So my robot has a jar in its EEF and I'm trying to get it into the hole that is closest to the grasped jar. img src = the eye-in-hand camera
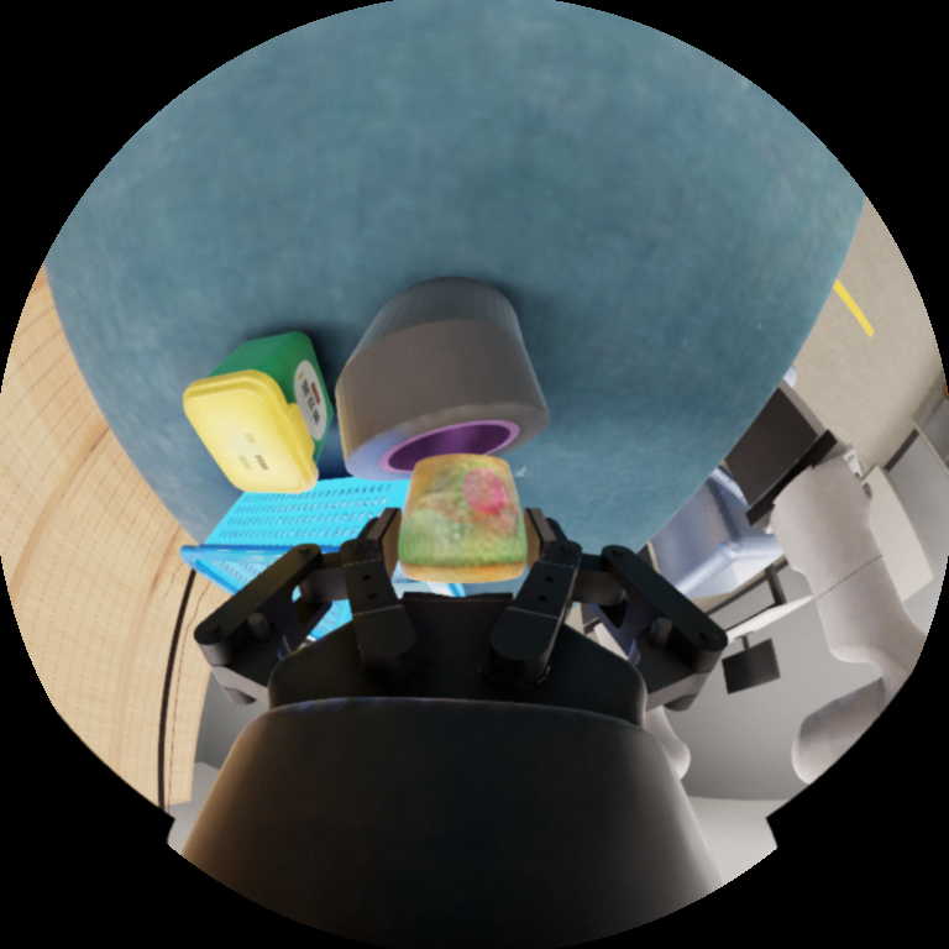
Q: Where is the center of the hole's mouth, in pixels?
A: (450, 450)
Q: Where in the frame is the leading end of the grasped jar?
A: (461, 464)
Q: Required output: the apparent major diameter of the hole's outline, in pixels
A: 126 px
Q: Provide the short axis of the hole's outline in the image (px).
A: 34 px
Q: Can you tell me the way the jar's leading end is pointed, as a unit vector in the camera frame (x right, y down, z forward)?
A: [-0.01, -0.98, 0.18]
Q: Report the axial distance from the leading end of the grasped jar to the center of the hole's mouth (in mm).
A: 7.4 mm
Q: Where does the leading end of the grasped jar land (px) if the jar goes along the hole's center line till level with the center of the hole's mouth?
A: (458, 449)
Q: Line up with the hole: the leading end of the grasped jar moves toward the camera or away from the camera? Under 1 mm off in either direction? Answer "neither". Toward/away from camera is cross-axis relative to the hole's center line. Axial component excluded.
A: toward
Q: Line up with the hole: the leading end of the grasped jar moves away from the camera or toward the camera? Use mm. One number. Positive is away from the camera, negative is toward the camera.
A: -2.9
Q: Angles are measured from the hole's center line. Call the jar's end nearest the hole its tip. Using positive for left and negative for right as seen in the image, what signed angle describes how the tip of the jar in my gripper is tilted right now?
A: -14°
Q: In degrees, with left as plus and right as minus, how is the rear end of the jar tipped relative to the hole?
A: +14°
